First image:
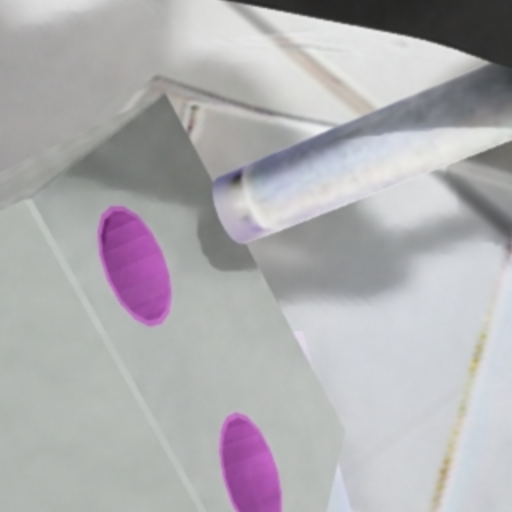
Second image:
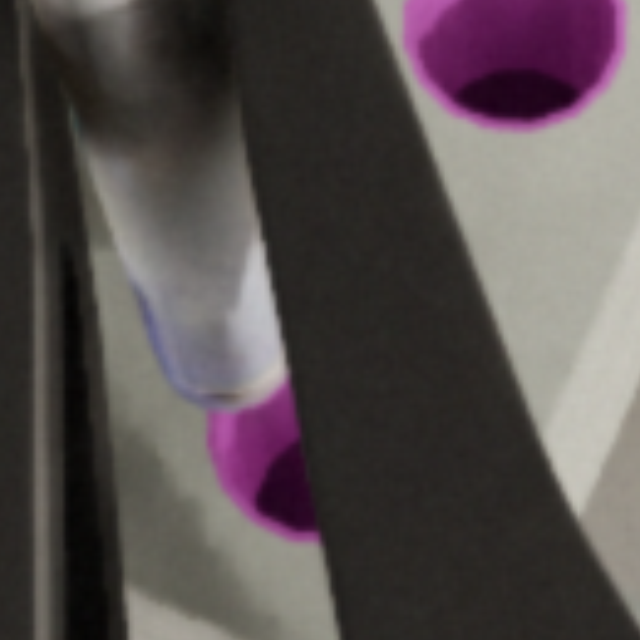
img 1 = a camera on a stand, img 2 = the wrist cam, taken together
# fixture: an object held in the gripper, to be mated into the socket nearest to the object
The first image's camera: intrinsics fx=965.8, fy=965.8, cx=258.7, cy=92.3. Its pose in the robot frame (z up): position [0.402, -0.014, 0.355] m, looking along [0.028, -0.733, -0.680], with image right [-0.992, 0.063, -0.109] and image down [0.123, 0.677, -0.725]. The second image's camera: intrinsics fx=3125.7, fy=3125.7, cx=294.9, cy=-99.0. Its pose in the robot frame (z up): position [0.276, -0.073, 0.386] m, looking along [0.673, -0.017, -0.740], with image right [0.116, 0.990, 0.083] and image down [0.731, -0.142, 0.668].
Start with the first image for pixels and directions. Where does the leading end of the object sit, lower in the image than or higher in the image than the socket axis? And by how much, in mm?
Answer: 1.3 mm higher

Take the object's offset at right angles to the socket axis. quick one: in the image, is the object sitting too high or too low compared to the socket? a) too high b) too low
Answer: a

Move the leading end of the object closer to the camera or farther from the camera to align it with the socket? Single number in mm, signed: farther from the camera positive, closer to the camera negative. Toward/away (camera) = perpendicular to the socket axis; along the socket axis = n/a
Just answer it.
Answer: -5.0

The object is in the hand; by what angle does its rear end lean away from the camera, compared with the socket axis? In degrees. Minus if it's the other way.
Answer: 0

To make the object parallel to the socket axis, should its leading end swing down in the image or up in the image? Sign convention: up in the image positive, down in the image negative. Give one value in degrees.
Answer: -1

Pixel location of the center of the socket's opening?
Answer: (136, 264)

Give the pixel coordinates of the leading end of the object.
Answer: (230, 210)

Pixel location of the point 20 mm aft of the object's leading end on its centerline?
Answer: (397, 142)

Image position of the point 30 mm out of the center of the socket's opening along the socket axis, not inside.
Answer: (386, 156)

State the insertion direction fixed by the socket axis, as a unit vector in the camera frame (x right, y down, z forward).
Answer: [-0.86, 0.41, 0.30]

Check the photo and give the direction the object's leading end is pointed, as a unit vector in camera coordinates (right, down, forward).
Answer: [-0.87, 0.39, 0.31]

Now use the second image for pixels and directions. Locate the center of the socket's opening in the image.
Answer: (324, 426)

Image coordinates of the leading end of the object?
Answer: (226, 343)

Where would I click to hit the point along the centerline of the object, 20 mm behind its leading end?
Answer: (195, 229)

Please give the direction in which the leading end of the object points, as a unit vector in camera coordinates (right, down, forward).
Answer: [0.06, 0.41, 0.91]

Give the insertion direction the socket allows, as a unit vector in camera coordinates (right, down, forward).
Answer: [0.07, 0.39, 0.92]

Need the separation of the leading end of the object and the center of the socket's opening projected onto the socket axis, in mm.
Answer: 10.5

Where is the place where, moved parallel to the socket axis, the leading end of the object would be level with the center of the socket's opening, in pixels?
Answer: (242, 391)

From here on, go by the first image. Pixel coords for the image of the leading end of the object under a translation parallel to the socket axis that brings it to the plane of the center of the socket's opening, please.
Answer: (151, 245)
